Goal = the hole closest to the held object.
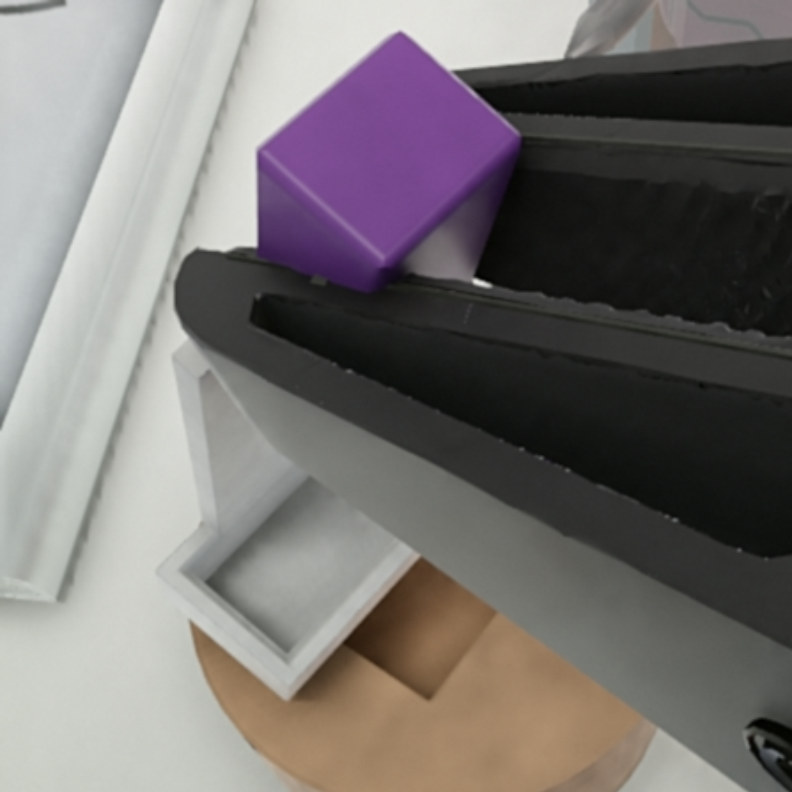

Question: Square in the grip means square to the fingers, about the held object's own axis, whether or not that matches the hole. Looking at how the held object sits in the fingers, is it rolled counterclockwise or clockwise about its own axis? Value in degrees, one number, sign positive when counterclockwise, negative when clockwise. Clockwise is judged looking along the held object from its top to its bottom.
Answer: -5
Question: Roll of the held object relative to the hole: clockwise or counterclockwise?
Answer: clockwise
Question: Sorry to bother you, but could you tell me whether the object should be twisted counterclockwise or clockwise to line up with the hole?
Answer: Counterclockwise
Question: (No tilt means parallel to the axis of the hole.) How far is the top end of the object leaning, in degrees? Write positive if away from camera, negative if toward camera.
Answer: -15°
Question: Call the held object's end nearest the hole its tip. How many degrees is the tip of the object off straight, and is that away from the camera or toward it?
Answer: 15°, away from the camera
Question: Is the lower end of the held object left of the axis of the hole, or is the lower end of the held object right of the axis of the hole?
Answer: left
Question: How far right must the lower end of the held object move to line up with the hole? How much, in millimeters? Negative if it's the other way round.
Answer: 17.6
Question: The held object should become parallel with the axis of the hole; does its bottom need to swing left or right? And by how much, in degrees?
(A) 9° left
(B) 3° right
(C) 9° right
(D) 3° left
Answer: C
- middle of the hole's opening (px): (441, 562)
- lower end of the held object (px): (316, 554)
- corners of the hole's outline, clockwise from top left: (453, 437), (575, 511), (429, 702), (301, 616)
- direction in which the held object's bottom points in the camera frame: [-0.25, 0.23, 0.94]
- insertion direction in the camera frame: [-0.01, 0.42, 0.91]
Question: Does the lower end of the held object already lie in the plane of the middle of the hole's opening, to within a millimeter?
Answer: no
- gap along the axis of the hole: 9.6 mm
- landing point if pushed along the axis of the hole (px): (327, 580)
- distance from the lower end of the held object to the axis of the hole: 17.9 mm
